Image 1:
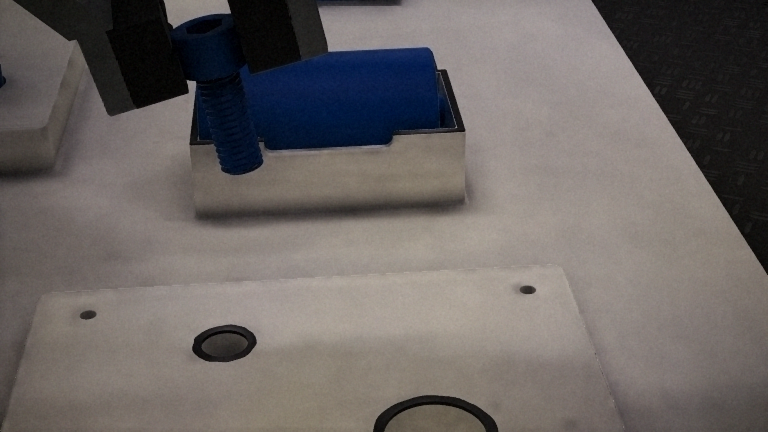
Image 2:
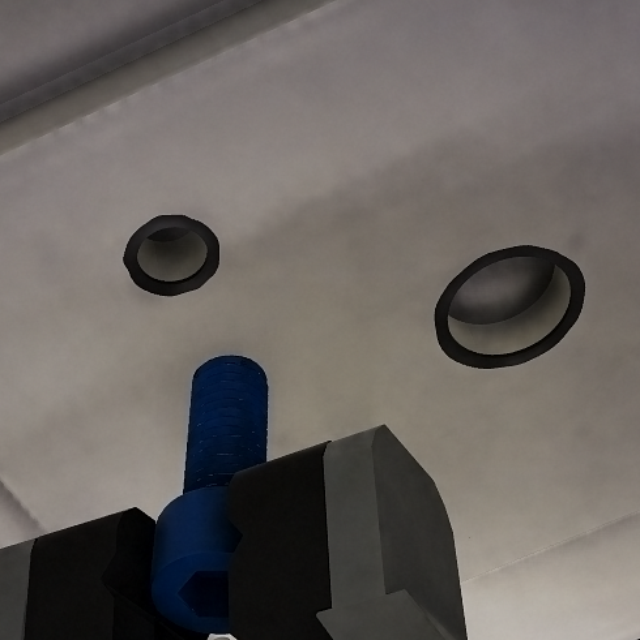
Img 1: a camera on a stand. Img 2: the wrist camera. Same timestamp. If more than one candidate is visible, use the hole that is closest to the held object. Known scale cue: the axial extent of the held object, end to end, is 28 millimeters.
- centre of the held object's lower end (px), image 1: (242, 166)
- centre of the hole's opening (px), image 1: (224, 343)
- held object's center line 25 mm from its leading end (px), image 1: (208, 42)
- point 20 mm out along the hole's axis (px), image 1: (216, 254)
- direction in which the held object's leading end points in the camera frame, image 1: [0.20, 0.87, 0.46]
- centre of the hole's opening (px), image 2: (172, 256)
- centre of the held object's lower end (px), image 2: (230, 382)
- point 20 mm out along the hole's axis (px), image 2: (190, 355)
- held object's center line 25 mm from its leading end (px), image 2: (220, 569)
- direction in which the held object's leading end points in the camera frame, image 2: [-0.01, -0.69, 0.73]
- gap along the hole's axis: 35.0 mm
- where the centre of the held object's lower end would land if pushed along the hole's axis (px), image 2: (191, 200)
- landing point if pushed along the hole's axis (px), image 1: (254, 322)
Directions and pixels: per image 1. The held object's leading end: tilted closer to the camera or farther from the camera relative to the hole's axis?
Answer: closer
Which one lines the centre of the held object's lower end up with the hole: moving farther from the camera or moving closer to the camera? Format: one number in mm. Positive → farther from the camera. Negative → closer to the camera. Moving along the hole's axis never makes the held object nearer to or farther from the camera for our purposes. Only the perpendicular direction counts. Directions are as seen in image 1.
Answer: -6.2
